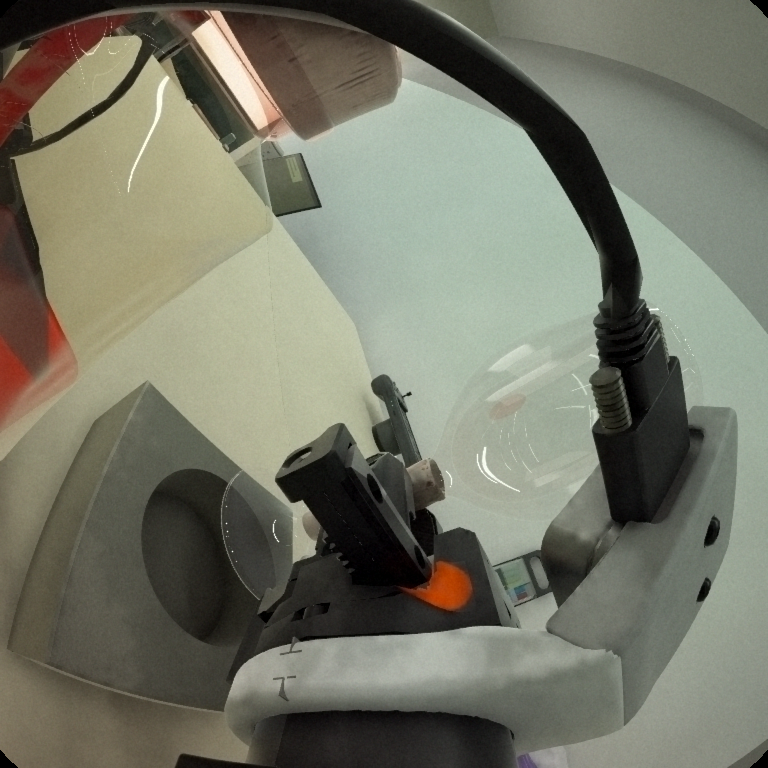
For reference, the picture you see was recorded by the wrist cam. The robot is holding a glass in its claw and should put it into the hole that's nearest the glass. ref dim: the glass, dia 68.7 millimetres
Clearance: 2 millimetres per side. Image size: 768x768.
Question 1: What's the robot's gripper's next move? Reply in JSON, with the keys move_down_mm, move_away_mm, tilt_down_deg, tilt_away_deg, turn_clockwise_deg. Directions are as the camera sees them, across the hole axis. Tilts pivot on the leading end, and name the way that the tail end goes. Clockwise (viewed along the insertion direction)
{"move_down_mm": 0.3, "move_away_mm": -31.5, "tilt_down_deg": 1, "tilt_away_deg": 2, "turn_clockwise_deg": 0}
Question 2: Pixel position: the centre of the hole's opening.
(218, 555)
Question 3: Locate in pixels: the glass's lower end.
(276, 538)
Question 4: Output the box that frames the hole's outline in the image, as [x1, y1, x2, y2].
[141, 468, 275, 647]
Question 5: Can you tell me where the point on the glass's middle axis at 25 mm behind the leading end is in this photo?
(321, 523)
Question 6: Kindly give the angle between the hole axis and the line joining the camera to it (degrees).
47°
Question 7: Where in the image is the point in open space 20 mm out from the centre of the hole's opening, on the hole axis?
(255, 545)
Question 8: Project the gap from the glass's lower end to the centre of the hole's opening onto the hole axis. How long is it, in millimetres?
8.6 mm
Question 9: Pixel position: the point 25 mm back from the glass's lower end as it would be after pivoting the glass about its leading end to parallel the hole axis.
(322, 523)
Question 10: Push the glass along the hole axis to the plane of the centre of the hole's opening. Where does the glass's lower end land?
(262, 542)
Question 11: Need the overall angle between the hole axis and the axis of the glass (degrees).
2°
